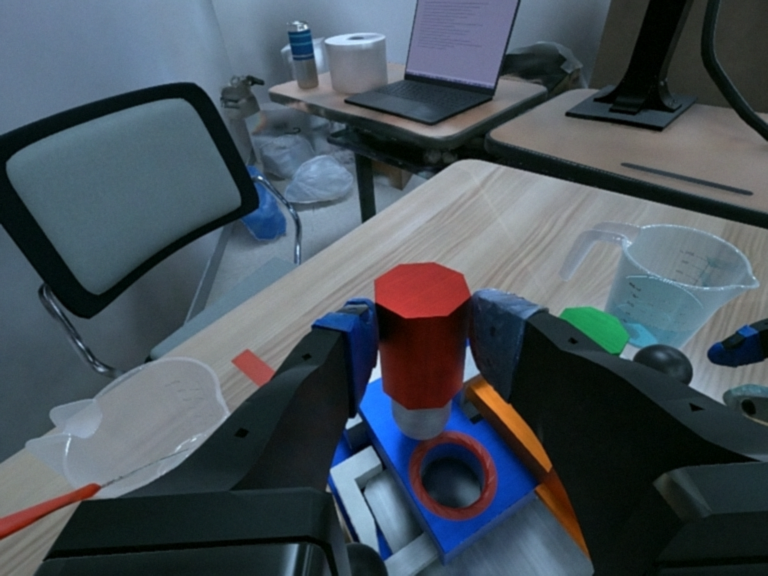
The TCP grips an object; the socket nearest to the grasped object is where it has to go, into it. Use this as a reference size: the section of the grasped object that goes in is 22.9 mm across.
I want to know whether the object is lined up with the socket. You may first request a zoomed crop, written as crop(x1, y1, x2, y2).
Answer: crop(210, 210, 570, 570)
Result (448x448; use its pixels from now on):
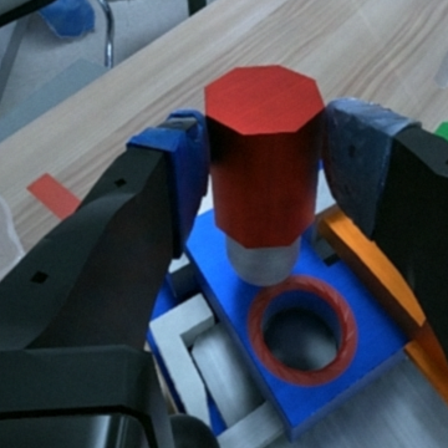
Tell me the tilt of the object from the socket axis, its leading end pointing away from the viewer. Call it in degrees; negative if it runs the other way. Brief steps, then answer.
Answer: If it were straight, the object would be seen about 30° from end-on
It's seen about 36° from end-on
Its rear end leans 36 - 30 = 6° away from the viewer, so its leading end points toward the viewer
Answer: -6
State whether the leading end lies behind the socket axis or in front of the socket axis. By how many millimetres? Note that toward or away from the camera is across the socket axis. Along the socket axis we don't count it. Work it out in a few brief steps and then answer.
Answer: Leading end at (262, 257), socket at (301, 325)
Gap along the axis ≈ 9.8 mm
Pushed straight in, it lands at (262, 273)
Its miss has a component of 47.5 px away from the viewer
Scale that way ≈ 3.06 px/mm
Offset = 47.5 / 3.06 = 15.5 mm
Answer: 15.5 mm behind
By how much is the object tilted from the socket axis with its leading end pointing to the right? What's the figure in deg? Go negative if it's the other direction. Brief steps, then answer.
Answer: Leading end at (262, 257)
50 mm back along its center line: (262, 138)
If it were straight, that would be at (262, 153)
The difference has a component of 1.4 px to the left
At about 3.96 px/mm, that's 1.4 / 3.96 = 0.4 mm
Its rear end leans asin(0.4 / 50) = 0° that way
Answer: 0
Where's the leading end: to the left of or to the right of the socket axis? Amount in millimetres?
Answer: 13.2 mm left
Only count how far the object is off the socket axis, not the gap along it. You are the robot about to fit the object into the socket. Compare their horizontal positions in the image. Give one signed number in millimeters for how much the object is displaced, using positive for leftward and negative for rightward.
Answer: +13.2 mm
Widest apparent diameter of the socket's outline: 91 px
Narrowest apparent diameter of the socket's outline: 81 px
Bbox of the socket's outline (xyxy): [259, 285, 344, 371]
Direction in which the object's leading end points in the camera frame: [0.06, 0.81, 0.58]
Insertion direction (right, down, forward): [0.07, 0.75, 0.66]
